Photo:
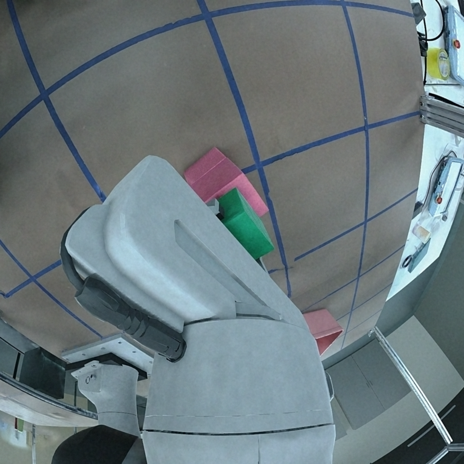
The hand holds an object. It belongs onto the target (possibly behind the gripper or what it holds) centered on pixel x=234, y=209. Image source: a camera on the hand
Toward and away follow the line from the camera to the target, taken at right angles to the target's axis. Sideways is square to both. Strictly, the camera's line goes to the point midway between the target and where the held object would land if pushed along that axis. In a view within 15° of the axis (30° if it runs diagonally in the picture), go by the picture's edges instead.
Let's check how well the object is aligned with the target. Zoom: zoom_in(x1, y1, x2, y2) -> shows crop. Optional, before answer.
zoom_in(160, 120, 330, 290)
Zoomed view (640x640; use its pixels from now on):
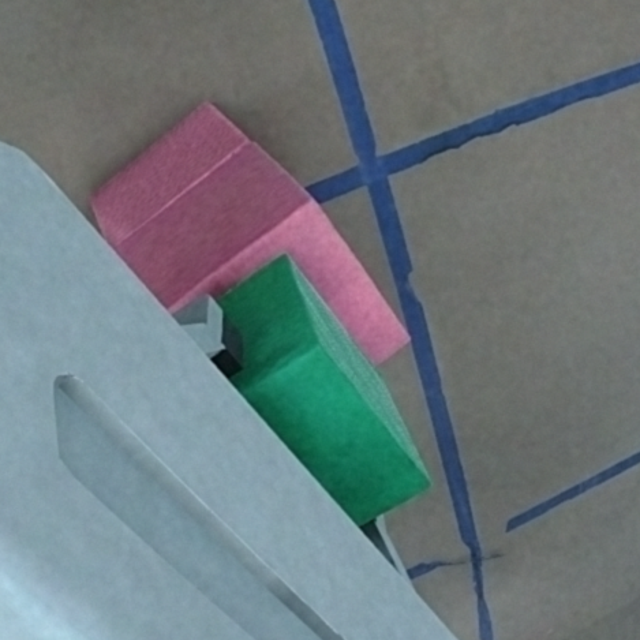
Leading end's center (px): [257, 370]
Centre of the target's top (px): [282, 336]
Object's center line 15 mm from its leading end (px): [262, 399]
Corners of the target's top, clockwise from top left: [135, 333], [315, 196], [413, 341], [254, 458]
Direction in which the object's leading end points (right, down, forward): [-0.09, -0.53, 0.84]
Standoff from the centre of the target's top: 12.0 mm
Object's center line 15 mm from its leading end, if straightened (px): [273, 400]
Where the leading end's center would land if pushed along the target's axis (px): [246, 349]

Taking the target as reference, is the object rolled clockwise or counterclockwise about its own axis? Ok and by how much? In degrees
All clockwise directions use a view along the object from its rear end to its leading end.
1.2 degrees counterclockwise

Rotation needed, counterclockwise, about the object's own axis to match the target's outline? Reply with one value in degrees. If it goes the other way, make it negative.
-1.2

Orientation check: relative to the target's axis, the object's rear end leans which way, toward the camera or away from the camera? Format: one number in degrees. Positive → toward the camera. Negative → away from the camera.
7.1

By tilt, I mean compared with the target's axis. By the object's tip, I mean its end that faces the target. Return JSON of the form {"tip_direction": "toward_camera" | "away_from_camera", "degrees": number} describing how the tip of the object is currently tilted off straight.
{"tip_direction": "away_from_camera", "degrees": 7.1}

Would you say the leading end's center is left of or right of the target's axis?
Left

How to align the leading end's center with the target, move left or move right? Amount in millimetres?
10.7 mm right

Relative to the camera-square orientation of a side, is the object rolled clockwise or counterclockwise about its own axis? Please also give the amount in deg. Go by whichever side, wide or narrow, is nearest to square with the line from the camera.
27.6 degrees counterclockwise

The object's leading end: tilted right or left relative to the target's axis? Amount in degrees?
8.6 degrees right

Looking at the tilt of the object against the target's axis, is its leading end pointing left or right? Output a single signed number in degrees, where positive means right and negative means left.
8.6
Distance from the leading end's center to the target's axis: 10.9 mm
